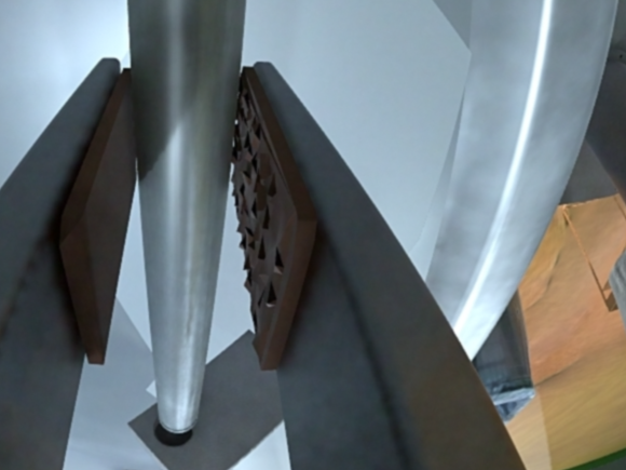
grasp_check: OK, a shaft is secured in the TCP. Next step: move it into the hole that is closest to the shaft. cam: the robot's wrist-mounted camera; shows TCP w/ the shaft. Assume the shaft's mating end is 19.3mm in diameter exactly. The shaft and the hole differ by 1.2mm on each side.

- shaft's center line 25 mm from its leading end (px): (178, 400)
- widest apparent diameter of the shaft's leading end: 39 px
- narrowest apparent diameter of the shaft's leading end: 35 px
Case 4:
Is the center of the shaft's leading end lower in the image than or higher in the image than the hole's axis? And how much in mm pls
1.8 mm higher
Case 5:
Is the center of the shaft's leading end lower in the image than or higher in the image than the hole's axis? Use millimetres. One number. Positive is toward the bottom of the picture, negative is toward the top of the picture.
-1.8
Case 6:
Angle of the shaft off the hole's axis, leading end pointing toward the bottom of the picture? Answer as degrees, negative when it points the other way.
2
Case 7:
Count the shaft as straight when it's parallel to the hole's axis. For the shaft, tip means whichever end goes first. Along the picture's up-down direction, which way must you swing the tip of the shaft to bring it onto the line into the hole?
Upward
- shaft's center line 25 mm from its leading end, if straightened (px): (178, 401)
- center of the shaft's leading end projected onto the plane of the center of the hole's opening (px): (177, 425)
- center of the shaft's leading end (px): (178, 415)
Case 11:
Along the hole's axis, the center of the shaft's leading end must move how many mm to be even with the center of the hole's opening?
Can't tell exactly from nearly end-on: roughly 10 to 36 mm. A side view would settle it.
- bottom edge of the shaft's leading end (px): (178, 433)
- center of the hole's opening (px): (173, 428)
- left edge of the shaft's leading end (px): (158, 415)
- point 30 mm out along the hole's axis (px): (173, 413)
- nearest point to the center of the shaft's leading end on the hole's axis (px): (173, 419)
